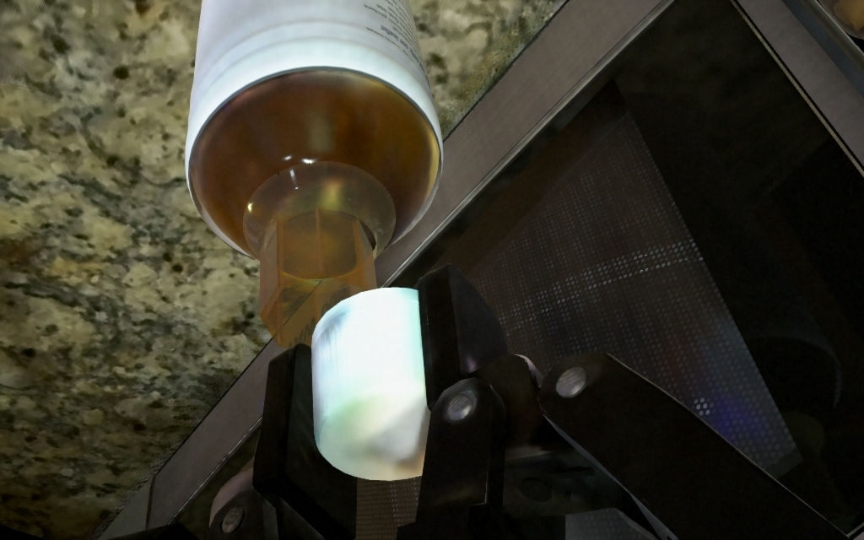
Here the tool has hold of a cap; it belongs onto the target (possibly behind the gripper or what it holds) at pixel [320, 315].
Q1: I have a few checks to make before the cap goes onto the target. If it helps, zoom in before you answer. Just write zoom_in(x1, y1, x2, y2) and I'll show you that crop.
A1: zoom_in(130, 80, 590, 540)
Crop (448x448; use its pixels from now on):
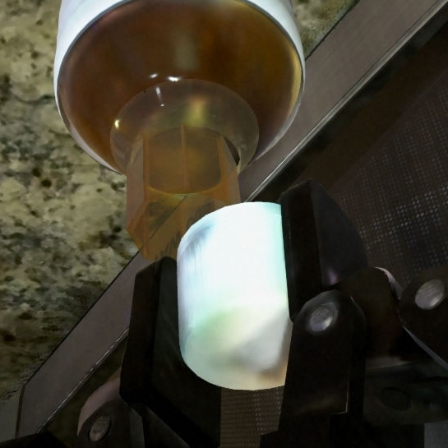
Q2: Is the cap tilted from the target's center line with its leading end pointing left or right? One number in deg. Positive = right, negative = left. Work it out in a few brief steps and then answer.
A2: Leading end at (250, 253)
20 mm back along its center line: (261, 330)
If it were straight, that would be at (260, 327)
The difference has a component of 0.6 px right
At about 5.23 px/mm, that's 0.6 / 5.23 = 0.1 mm
Its back end leans asin(0.1 / 20) = 0° that way
Final answer: 0
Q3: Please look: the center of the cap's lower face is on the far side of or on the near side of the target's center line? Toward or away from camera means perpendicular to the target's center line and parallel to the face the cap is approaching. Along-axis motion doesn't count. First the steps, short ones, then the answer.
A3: Leading end at (250, 253), target at (185, 228)
Gap along the axis ≈ 11.9 mm
Pushed straight on, it lands at (245, 213)
Its miss has a component of 8.9 px to the near side
Scale that way ≈ 3.35 px/mm
Offset = 8.9 / 3.35 = 2.7 mm
Final answer: Near side
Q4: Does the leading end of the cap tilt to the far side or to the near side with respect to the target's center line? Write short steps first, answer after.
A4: Leading end at (250, 253)
20 mm back along its center line: (261, 330)
If it were straight, that would be at (260, 327)
The difference has a component of 3.3 px to the far side
At about 3.38 px/mm, that's 3.3 / 3.38 = 1.0 mm
Its back end leans asin(1.0 / 20) = 3° that way, so its leading end points to the near side
Final answer: Near side
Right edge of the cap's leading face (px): (324, 245)
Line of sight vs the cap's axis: 49°
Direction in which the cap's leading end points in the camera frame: [-0.13, -0.69, 0.71]
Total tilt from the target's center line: 3°
